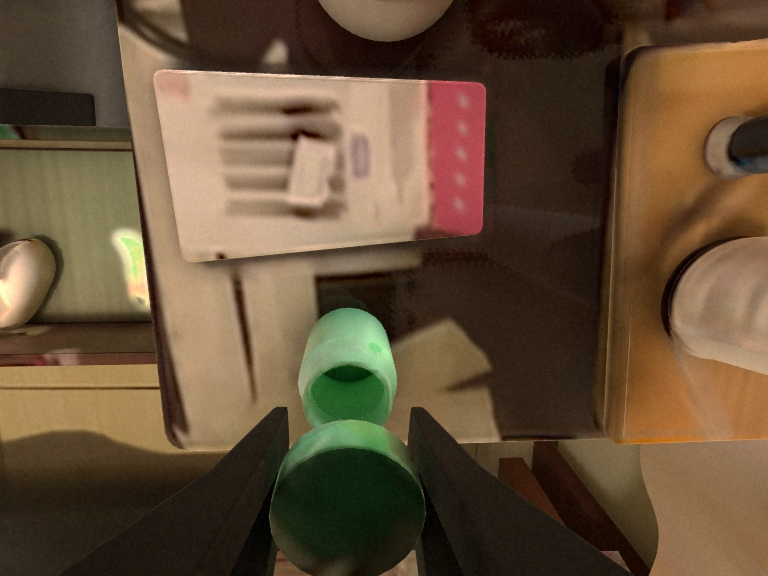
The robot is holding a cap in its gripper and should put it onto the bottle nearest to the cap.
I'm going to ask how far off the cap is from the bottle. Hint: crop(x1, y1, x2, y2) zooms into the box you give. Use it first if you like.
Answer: crop(180, 270, 470, 560)
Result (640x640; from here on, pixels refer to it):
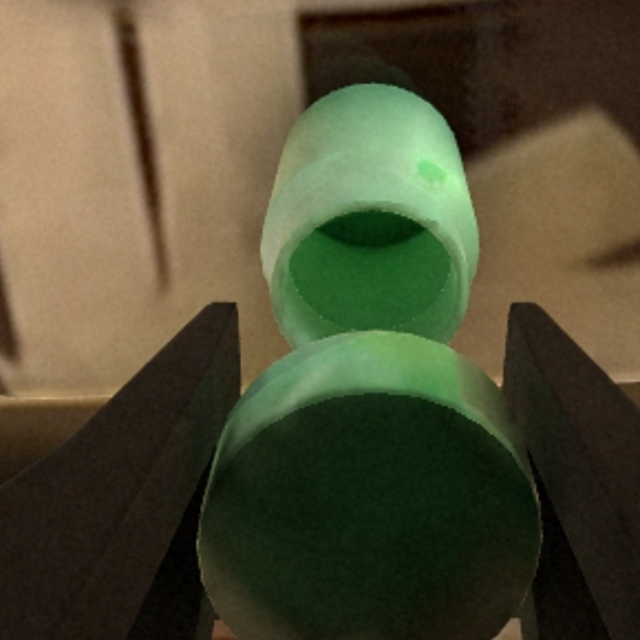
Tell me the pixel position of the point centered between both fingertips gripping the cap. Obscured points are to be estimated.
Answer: [374, 346]
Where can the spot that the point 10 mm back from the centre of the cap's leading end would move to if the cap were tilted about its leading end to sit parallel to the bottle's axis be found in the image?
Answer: [372, 541]
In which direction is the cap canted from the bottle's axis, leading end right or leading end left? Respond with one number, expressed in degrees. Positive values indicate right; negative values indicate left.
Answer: 0
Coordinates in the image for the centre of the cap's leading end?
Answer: [371, 468]
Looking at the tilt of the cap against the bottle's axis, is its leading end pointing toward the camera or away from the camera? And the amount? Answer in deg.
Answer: 0°
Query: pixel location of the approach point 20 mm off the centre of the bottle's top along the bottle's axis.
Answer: [370, 380]
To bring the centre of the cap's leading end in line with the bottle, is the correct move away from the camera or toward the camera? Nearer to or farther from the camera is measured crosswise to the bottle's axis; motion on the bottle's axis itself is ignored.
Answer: toward
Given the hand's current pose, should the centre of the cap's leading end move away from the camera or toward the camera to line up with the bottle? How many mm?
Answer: toward, 2.1 mm
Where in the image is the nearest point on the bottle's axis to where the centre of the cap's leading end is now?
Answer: [370, 449]
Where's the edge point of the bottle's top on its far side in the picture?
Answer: [370, 384]
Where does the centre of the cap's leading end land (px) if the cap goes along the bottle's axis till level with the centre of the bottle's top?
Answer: [371, 309]
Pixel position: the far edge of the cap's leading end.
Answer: [371, 602]
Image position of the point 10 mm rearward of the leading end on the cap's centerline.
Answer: [371, 540]
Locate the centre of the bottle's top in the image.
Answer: [370, 294]
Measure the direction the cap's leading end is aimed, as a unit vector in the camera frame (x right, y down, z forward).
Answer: [-0.07, -0.22, 0.97]
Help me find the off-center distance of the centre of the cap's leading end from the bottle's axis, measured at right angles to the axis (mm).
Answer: 2.1 mm
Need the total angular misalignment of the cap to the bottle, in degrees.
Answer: 0°
